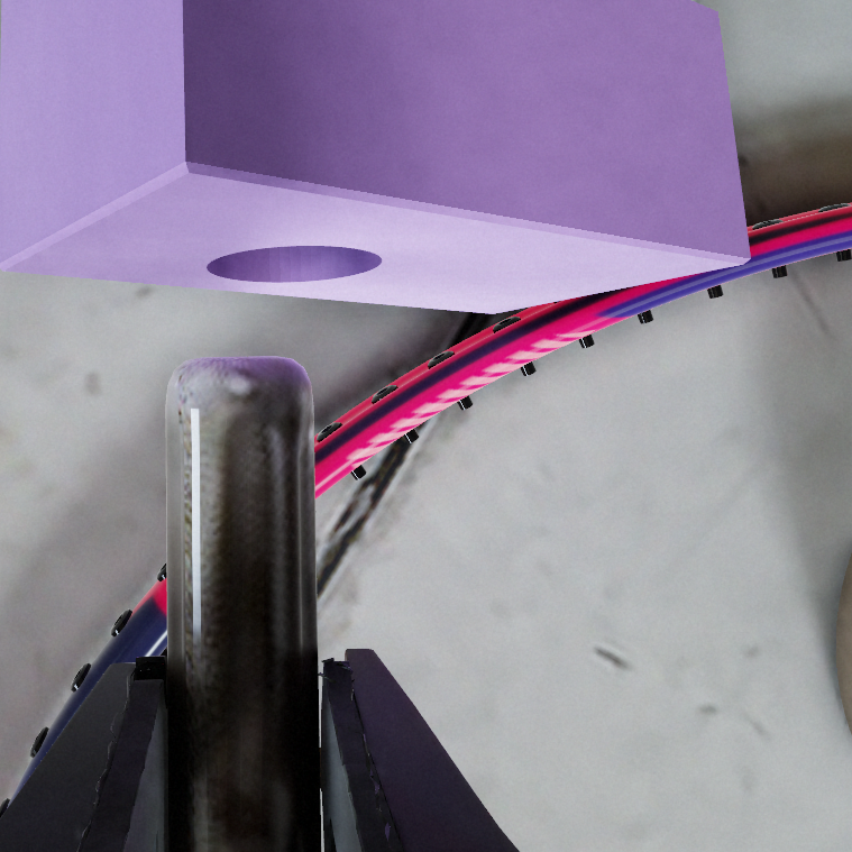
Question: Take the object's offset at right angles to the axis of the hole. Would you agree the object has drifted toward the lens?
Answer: Yes
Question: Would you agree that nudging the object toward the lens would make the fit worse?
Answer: Yes
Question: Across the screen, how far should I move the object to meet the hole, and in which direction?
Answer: 5.5 mm to the right
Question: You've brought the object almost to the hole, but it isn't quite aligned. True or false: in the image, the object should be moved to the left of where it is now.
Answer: False
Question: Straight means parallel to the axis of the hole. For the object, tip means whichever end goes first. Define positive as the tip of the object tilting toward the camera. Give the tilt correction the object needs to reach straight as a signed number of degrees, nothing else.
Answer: -7.1
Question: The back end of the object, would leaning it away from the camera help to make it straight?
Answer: No
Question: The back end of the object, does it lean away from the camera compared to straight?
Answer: Yes
